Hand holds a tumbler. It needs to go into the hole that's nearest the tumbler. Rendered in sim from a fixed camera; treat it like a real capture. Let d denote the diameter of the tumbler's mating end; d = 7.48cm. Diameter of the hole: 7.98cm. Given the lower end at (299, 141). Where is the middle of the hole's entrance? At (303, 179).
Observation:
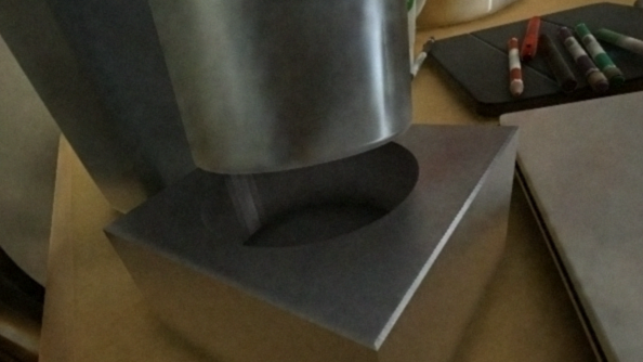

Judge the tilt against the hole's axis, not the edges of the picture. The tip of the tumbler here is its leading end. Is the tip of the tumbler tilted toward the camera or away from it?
toward

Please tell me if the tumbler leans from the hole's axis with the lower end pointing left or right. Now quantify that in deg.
3 deg left

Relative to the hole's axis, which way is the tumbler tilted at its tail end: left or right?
Right

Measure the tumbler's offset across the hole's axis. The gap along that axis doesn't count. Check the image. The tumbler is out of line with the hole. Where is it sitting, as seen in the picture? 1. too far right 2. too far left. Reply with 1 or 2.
1

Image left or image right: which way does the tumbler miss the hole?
Image right

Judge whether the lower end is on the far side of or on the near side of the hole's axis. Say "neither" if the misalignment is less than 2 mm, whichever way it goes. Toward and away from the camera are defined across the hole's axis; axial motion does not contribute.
neither
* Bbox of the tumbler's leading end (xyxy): [197, 117, 411, 176]
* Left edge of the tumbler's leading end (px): (198, 161)
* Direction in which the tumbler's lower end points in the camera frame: [0.19, 0.90, 0.40]
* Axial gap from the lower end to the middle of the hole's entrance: 14 mm
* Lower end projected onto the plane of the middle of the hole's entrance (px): (307, 177)
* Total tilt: 10 deg
